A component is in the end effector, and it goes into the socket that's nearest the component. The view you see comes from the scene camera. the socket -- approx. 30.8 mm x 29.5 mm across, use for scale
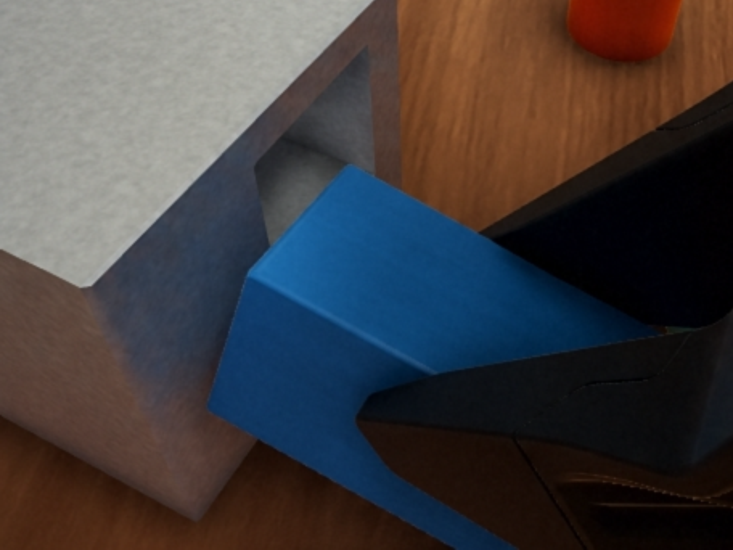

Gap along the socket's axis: 5.0 mm
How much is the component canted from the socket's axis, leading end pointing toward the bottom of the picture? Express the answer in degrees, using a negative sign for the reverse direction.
-5.1
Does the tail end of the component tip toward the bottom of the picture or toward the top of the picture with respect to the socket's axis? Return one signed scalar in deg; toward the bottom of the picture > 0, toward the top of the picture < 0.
5.1
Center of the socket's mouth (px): [323, 171]
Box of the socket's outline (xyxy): [253, 43, 375, 295]
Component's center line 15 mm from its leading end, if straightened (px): [368, 323]
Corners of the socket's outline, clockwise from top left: [367, 43], [375, 175], [280, 295], [253, 165]
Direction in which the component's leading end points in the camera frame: [-0.88, -0.48, 0.03]
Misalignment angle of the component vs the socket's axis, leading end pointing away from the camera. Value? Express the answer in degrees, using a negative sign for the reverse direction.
-12.6
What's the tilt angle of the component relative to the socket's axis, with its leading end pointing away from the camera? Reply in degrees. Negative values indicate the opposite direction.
-12.6
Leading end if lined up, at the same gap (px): [350, 182]
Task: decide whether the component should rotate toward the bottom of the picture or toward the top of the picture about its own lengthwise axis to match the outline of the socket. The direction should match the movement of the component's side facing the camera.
Down
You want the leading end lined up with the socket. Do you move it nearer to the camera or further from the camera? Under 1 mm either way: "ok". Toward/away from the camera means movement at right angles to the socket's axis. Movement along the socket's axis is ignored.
Further
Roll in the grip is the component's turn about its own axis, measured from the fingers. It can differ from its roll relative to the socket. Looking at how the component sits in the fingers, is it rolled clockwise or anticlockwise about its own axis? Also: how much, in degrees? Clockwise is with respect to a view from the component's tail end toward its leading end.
6.6° clockwise
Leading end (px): [277, 282]
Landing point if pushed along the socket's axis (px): [248, 268]
